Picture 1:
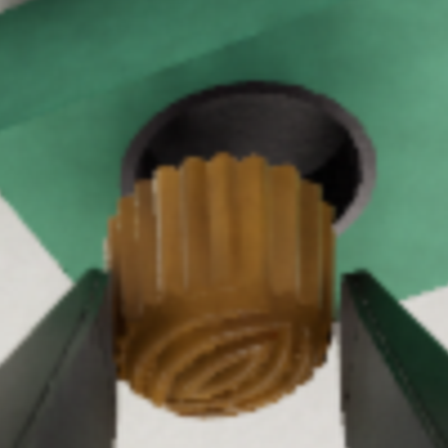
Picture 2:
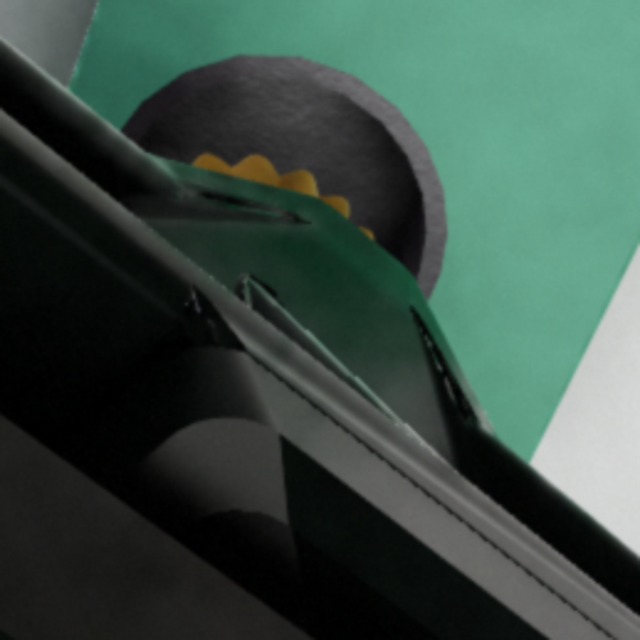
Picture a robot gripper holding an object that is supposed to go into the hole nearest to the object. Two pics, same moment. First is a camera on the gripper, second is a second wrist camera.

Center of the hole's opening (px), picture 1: x=247, y=181
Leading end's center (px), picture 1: x=219, y=235
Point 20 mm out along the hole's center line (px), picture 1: x=249, y=294
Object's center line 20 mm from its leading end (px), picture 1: x=221, y=360
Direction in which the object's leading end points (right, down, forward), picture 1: [-0.04, -0.64, 0.77]
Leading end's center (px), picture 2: x=233, y=302
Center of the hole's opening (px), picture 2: x=268, y=228
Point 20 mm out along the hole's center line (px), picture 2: x=256, y=334
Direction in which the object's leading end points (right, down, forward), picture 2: [0.08, -0.41, 0.91]
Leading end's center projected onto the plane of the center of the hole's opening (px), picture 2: x=240, y=250
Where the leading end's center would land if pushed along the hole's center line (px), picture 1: x=220, y=180
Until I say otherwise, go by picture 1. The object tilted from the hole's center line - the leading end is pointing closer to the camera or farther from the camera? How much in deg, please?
0°
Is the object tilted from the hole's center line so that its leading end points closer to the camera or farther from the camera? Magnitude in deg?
0°
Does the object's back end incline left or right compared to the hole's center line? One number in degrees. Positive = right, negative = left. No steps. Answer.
1
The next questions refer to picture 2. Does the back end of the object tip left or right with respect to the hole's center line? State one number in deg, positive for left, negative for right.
-1
